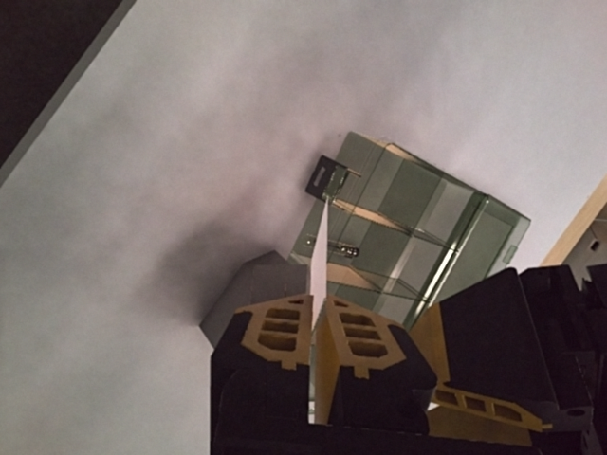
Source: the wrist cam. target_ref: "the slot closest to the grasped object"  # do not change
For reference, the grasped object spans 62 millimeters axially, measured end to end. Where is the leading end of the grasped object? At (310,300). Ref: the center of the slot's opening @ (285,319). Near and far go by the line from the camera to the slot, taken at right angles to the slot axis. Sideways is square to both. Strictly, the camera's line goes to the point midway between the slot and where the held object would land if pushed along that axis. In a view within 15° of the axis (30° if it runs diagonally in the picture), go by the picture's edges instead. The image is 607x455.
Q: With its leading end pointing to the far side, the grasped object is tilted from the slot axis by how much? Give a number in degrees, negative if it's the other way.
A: +7
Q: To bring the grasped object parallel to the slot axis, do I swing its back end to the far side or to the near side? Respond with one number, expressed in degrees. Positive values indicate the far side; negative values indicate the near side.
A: +7
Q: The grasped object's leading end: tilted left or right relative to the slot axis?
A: left
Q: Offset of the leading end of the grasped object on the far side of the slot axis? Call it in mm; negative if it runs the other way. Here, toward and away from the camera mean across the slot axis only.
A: -8
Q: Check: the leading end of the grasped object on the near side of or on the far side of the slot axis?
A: near side
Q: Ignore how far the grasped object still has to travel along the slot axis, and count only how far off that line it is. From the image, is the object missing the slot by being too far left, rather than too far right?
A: No
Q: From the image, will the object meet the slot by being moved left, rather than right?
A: Yes
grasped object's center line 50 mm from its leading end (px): (323,257)
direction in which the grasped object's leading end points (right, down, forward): [-0.08, 0.45, 0.89]
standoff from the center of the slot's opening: 30 mm
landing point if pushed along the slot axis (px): (317,322)
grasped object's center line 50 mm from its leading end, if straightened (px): (295,251)
